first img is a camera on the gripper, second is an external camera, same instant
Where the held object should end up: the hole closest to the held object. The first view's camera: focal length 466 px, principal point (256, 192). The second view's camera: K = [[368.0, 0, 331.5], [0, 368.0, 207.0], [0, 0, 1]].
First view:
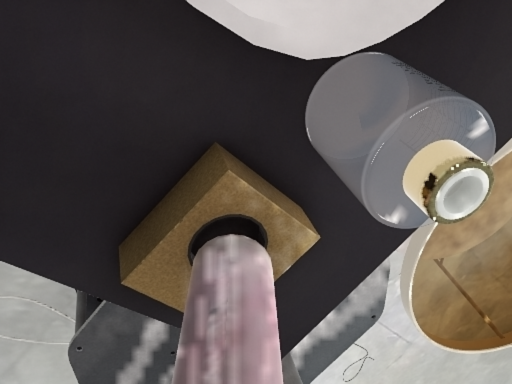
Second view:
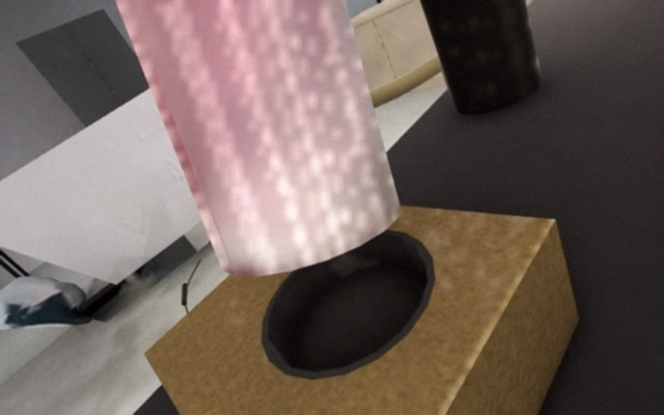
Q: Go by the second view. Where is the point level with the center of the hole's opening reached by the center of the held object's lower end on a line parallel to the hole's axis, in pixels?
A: (344, 284)
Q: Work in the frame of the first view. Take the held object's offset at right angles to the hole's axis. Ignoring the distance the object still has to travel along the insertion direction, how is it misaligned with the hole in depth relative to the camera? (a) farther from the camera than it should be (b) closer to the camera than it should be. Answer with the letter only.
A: b
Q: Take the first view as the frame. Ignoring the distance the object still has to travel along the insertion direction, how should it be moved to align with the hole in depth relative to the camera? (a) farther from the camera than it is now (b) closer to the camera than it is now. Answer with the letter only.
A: a
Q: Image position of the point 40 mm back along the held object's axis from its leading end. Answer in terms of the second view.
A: (249, 45)
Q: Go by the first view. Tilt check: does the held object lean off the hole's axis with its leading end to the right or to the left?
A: Right
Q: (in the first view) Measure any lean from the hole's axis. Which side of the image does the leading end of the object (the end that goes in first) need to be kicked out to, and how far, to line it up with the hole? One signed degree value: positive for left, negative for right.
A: 12°
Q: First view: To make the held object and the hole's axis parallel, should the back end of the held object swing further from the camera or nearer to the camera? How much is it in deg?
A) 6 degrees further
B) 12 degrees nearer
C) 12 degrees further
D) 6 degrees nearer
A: C
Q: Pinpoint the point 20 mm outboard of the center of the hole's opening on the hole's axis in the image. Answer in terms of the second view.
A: (302, 227)
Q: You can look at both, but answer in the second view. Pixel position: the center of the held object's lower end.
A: (310, 230)
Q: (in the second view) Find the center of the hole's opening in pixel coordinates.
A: (342, 291)
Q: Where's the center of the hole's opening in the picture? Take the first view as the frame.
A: (228, 248)
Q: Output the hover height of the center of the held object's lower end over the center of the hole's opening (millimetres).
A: 17.4 mm
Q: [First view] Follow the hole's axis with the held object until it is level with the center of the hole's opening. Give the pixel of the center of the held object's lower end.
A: (224, 248)
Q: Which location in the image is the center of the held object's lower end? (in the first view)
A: (232, 269)
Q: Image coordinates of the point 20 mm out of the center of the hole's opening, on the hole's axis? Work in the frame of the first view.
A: (237, 272)
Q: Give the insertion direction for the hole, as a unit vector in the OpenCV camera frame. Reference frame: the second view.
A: [0.45, 0.78, 0.44]
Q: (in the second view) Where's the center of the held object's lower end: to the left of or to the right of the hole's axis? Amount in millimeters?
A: Right, 1.1 mm
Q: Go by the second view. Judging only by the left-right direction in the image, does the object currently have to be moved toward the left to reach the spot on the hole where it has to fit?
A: Yes
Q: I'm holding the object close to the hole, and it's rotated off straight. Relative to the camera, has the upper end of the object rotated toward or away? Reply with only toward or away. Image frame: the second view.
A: away
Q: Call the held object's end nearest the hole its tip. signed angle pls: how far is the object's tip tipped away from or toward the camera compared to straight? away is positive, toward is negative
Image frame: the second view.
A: -11°
